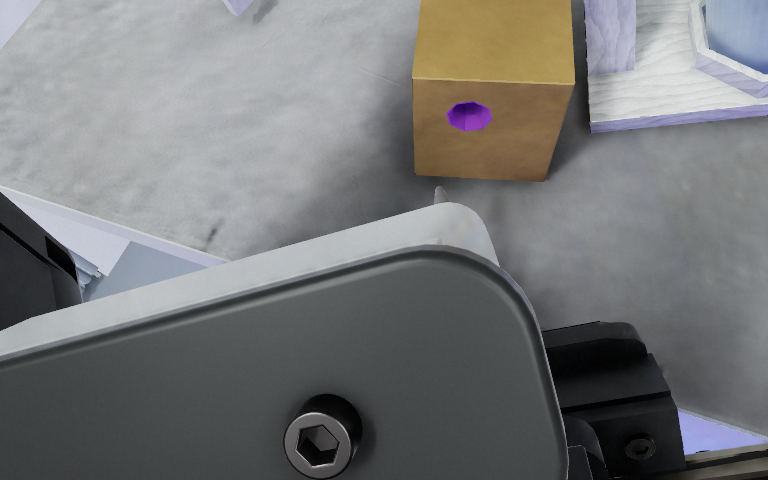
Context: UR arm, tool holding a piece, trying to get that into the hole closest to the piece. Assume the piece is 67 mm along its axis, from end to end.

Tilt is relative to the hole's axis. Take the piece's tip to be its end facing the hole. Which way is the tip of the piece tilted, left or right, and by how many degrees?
Left, 12 degrees
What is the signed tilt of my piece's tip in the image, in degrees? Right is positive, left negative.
-12°
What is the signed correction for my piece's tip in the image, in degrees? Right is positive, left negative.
12°
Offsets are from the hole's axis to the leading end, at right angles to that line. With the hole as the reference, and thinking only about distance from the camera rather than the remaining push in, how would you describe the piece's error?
Further from the camera than the target
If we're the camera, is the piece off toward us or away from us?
away from us
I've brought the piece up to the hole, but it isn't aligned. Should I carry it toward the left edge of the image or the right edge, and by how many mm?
The right edge, 9.7 mm
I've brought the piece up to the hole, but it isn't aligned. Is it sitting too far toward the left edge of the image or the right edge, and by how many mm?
The left edge, 9.7 mm
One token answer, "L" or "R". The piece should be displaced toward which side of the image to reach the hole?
R
